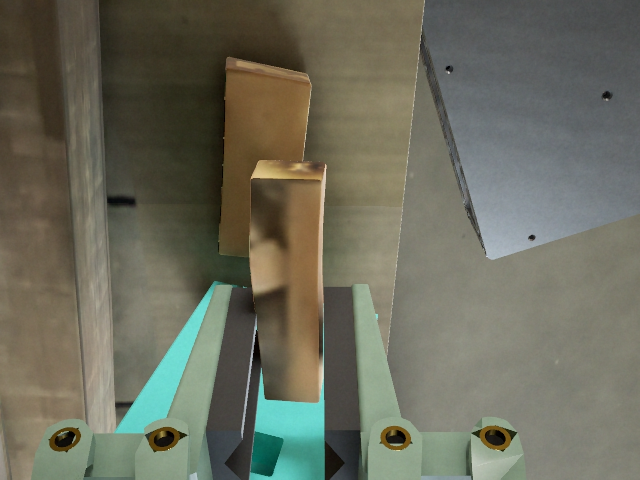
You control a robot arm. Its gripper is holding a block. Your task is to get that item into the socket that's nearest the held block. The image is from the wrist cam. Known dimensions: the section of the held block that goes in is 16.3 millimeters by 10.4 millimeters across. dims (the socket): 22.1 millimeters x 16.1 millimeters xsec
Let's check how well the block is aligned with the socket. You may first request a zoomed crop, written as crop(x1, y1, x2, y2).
crop(110, 110, 480, 480)
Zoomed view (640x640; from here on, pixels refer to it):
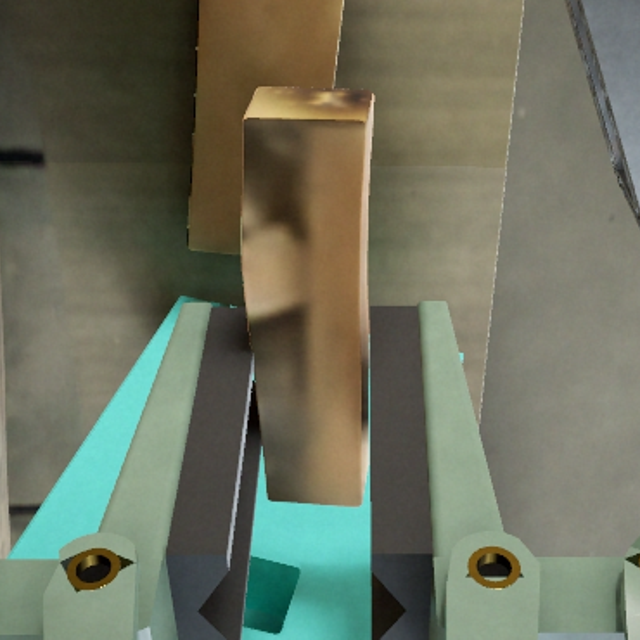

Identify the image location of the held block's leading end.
(318,484)

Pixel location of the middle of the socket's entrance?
(232,586)

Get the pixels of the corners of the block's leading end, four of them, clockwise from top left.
(278,458), (370,467), (361,512), (265,502)

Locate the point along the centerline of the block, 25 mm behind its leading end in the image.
(314,370)

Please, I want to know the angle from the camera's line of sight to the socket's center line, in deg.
42

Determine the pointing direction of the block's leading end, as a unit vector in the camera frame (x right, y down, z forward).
[0.01, 0.84, 0.54]

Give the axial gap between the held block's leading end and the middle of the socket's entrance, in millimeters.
25.0

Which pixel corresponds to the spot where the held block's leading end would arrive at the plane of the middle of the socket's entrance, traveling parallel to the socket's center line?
(308,589)

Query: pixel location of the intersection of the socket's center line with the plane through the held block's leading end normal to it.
(238,480)

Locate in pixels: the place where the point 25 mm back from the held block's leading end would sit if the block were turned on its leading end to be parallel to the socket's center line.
(330,365)

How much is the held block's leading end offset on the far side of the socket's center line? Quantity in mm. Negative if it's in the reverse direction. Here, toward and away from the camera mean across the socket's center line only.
+0.3

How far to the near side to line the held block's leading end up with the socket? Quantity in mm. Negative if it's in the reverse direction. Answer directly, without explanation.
+0.3

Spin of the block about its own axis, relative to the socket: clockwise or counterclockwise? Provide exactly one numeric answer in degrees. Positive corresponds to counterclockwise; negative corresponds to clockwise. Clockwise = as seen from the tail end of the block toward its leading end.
+4

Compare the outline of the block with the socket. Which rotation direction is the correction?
Clockwise

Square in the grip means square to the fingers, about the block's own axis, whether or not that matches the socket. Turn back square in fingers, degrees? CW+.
-8°

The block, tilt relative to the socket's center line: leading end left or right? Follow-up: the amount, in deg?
6° right

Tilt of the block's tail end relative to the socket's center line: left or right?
Left

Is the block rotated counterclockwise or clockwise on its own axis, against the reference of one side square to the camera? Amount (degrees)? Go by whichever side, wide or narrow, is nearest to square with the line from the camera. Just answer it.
12° clockwise

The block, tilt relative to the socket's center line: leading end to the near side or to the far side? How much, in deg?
3° to the far side

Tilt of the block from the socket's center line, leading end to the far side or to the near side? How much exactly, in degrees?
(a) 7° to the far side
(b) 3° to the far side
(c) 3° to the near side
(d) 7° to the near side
b
